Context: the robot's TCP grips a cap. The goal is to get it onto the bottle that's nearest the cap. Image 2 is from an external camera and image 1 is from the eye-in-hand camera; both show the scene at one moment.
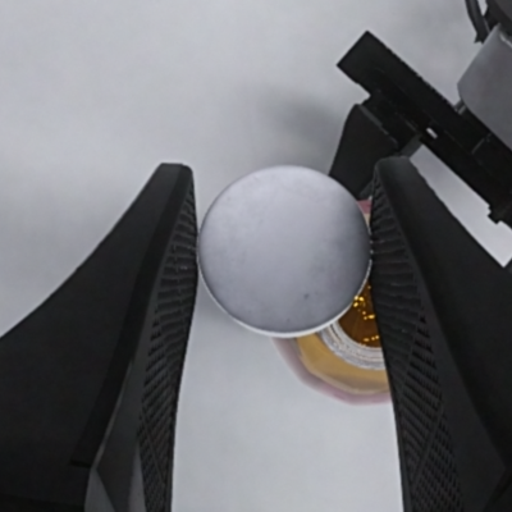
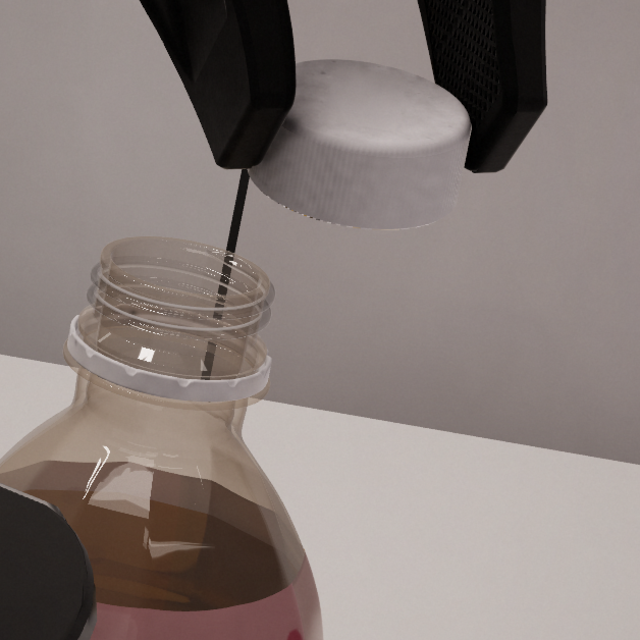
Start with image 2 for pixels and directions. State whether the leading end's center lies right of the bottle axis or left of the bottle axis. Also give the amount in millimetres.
right, 20.7 mm
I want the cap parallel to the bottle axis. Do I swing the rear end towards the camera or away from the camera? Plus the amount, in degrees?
away, 8°
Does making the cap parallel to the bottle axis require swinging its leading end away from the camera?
no
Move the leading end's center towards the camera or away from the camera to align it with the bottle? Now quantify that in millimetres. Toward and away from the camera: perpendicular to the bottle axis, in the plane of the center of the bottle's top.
away, 3.0 mm
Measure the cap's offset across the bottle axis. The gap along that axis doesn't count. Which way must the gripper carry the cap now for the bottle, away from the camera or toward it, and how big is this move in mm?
Away from the camera, 3.0 mm.
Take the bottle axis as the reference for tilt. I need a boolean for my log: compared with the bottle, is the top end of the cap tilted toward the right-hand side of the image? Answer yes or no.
no
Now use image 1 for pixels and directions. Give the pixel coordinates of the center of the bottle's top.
x=379, y=308
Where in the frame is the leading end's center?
x=285, y=258
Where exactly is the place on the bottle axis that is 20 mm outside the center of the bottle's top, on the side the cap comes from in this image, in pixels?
x=384, y=311
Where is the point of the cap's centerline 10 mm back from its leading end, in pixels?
x=284, y=248
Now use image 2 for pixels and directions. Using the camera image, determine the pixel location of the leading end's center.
x=352, y=182
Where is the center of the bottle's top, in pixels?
x=187, y=265
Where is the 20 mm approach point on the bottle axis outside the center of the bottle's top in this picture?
x=212, y=134
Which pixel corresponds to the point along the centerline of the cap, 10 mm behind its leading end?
x=363, y=118
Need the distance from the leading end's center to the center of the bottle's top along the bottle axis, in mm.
18.0 mm
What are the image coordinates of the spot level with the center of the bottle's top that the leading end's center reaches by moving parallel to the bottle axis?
x=327, y=300
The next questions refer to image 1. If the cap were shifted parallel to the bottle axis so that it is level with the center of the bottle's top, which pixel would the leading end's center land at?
x=293, y=262
